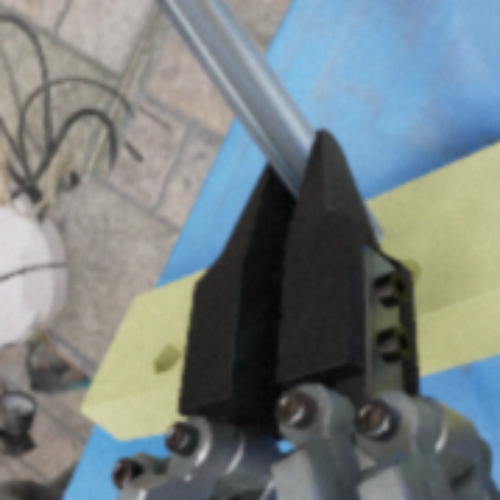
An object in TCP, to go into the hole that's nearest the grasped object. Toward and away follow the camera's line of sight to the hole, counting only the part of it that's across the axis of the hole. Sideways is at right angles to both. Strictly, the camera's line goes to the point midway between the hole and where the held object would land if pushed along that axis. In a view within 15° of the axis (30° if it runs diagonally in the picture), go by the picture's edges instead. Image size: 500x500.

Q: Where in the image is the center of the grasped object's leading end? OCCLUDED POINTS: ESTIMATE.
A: (361, 244)
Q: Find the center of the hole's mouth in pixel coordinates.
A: (393, 282)
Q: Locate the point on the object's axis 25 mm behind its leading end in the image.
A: (297, 154)
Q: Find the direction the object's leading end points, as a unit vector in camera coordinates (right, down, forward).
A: [0.54, 0.80, 0.26]
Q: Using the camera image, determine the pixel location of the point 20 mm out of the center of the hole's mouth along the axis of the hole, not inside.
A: (342, 222)
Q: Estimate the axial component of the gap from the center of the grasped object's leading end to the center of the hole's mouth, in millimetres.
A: 10.5
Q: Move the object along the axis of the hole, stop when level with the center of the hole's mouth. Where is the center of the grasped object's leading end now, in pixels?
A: (386, 274)
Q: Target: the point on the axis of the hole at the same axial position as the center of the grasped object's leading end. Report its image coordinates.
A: (367, 252)
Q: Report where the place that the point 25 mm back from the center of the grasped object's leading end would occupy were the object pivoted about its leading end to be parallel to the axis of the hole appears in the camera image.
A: (291, 164)
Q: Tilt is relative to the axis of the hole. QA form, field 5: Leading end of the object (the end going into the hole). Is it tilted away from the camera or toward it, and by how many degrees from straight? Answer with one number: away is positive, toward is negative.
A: -7.0°
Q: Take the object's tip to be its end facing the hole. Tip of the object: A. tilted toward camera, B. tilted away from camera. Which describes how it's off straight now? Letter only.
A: A
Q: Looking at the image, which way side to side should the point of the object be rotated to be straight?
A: Right
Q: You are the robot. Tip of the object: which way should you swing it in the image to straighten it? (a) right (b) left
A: a
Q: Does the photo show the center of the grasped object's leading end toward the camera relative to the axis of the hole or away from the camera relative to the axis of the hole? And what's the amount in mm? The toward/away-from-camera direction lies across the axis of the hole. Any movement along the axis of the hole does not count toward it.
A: 4.2 mm away
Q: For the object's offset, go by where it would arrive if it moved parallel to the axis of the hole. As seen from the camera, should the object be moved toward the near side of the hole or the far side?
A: near
